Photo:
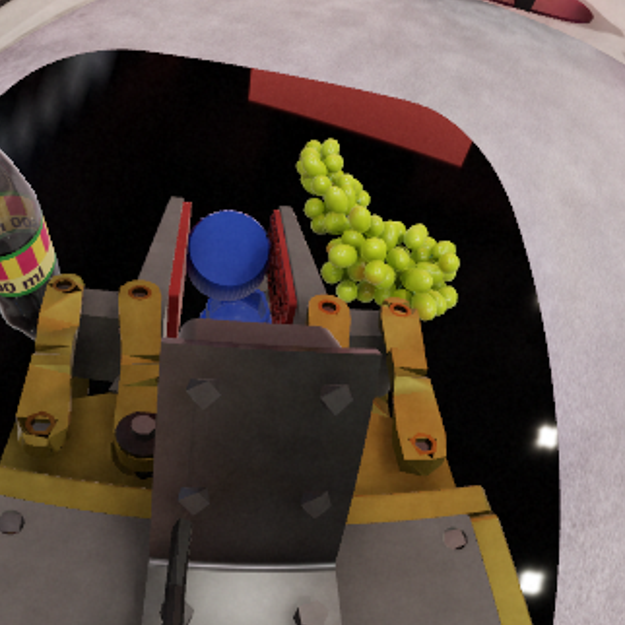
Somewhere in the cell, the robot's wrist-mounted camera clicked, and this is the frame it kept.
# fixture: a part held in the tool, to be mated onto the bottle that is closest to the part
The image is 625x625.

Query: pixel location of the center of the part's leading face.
(226, 261)
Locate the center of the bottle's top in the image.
(238, 307)
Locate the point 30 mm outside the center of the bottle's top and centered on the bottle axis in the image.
(244, 262)
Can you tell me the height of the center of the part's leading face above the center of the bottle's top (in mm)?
17.8
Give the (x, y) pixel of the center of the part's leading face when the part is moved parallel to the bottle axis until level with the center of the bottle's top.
(224, 288)
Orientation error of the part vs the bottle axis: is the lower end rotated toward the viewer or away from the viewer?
Away
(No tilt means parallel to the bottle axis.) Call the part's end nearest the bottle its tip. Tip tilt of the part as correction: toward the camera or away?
As correction, the tip should be tilted 19° toward the camera.
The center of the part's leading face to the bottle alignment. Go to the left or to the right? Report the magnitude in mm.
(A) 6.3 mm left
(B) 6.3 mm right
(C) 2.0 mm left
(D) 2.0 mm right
B
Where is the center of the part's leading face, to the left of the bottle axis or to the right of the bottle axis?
Left
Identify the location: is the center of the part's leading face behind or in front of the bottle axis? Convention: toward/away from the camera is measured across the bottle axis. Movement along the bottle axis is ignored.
Behind
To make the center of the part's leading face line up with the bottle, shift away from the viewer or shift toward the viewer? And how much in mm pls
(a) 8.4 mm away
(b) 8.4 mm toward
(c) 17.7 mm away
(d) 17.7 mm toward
b
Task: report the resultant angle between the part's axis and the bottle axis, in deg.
19
